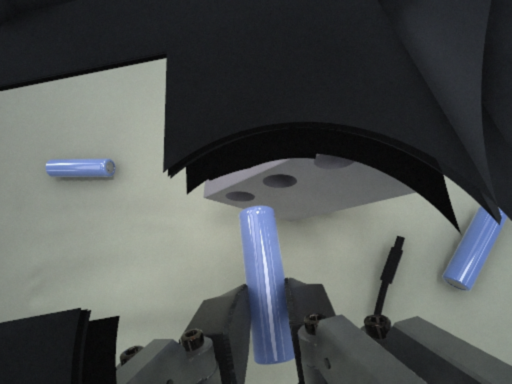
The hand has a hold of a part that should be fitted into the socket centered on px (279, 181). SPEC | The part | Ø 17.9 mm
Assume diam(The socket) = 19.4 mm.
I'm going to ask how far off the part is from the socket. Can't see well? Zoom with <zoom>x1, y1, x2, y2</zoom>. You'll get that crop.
<zoom>110, 90, 380, 360</zoom>
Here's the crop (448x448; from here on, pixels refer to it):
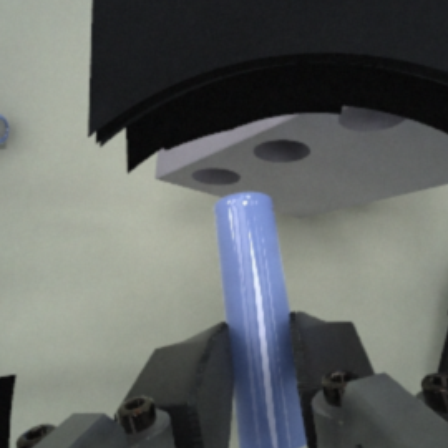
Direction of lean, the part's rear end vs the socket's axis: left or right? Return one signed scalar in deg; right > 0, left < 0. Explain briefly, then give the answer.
Leading end at (242, 201)
50 mm back along its center line: (266, 382)
If it were straight, that would be at (237, 383)
The difference has a component of 29.3 px right
At about 3.82 px/mm, that's 29.3 / 3.82 = 7.7 mm
Its rear end leans asin(7.7 / 50) = 9° that way, so its leading end points left
Answer: 9
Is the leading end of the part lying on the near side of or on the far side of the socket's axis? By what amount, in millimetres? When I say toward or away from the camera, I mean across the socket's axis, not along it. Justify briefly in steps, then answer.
Leading end at (242, 201), socket at (281, 151)
Gap along the axis ≈ 21.1 mm
Pushed straight in, it lands at (244, 137)
Its miss has a component of 13.7 px to the near side
Scale that way ≈ 1.23 px/mm
Offset = 13.7 / 1.23 = 11.1 mm
Answer: 11.1 mm to the near side
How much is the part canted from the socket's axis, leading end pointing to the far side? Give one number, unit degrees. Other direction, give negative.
2
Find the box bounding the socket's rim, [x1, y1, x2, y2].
[253, 139, 310, 162]
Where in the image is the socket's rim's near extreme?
(282, 139)
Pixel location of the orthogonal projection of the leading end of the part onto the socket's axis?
(281, 211)
